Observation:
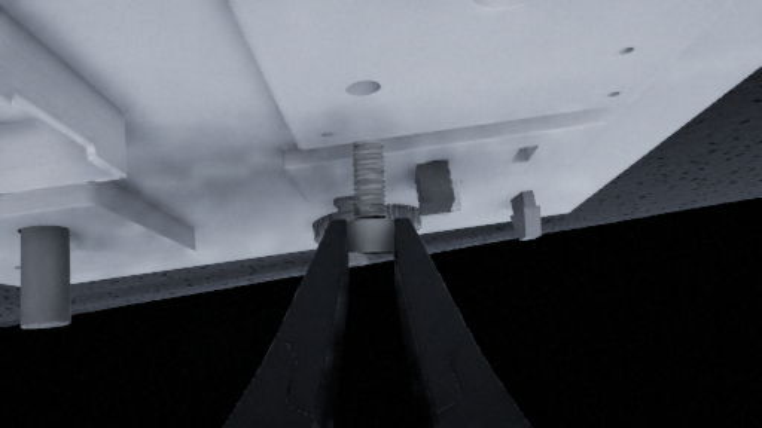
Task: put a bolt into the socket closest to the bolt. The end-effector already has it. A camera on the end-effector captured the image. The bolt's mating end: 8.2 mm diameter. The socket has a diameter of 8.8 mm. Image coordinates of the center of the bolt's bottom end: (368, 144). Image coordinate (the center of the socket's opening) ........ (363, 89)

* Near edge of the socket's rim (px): (362, 81)
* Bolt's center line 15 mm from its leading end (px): (369, 201)
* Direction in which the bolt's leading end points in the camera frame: [-0.03, -0.99, 0.13]
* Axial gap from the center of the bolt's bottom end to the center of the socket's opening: 15 mm
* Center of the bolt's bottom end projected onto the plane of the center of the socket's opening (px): (360, 91)
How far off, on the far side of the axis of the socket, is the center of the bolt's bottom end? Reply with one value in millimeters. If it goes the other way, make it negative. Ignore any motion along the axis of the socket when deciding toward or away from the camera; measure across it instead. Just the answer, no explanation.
+1
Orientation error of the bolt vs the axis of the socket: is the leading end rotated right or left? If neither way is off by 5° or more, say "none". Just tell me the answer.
Right
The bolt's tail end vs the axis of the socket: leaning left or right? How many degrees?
6° left
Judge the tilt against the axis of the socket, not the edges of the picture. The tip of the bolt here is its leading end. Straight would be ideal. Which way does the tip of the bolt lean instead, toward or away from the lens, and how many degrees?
Toward the lens, 6°
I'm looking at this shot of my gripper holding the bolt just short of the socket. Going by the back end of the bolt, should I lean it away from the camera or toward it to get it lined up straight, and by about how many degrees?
Toward the camera, 6°
